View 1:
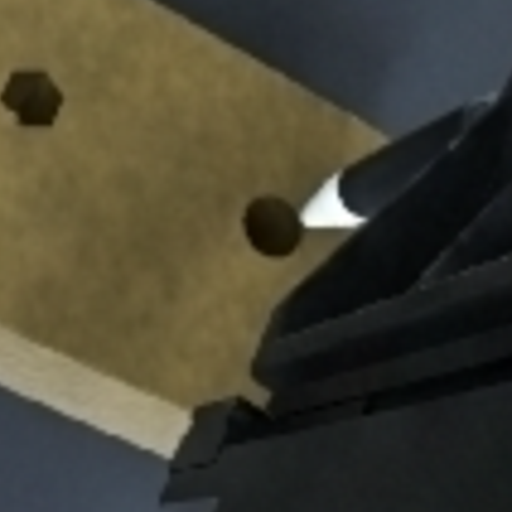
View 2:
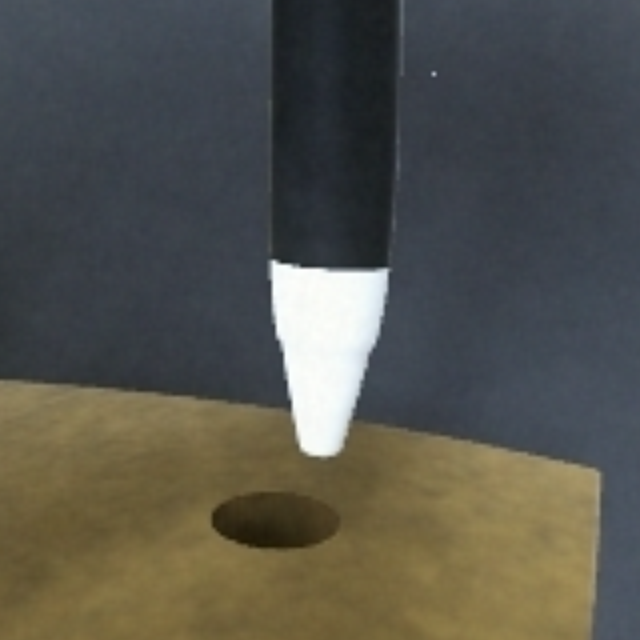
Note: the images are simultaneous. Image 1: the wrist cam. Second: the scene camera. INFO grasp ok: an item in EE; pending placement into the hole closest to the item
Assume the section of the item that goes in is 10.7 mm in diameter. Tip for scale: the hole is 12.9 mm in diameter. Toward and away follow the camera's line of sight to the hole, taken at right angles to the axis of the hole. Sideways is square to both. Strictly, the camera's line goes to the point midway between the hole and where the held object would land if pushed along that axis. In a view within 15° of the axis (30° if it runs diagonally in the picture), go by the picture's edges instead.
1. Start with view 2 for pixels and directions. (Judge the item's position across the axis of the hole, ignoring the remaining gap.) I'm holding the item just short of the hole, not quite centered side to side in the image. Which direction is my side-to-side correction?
Leftward.
